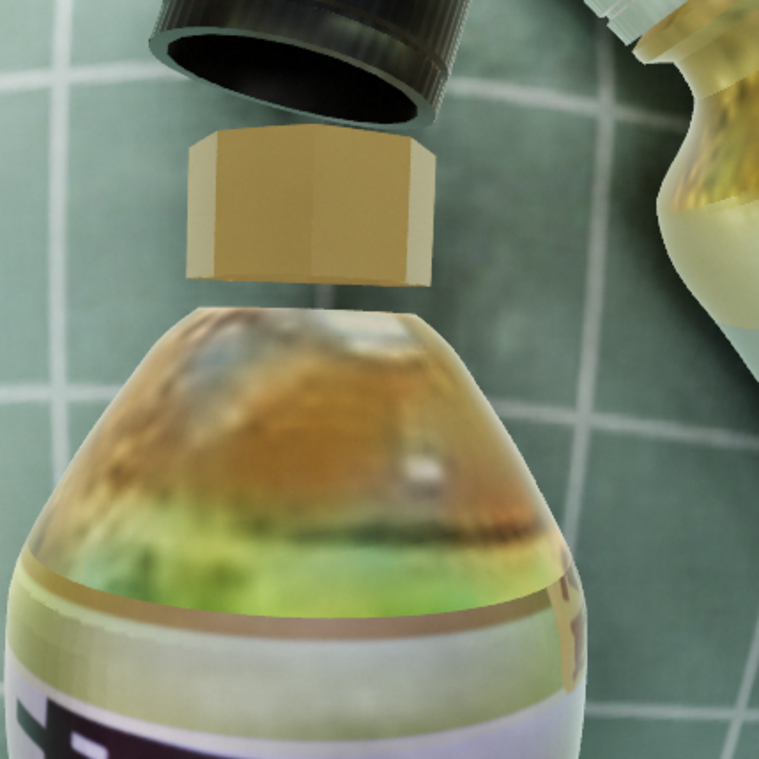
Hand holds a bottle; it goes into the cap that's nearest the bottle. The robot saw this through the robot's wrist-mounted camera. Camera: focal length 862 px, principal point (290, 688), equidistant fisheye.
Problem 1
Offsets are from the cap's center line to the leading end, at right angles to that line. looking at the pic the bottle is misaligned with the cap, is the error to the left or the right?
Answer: to the right
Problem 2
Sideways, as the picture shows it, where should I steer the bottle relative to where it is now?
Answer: Further left
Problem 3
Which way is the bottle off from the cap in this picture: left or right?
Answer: right
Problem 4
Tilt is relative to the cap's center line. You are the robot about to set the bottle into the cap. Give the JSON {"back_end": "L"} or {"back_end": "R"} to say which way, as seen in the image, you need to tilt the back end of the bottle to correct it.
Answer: {"back_end": "L"}
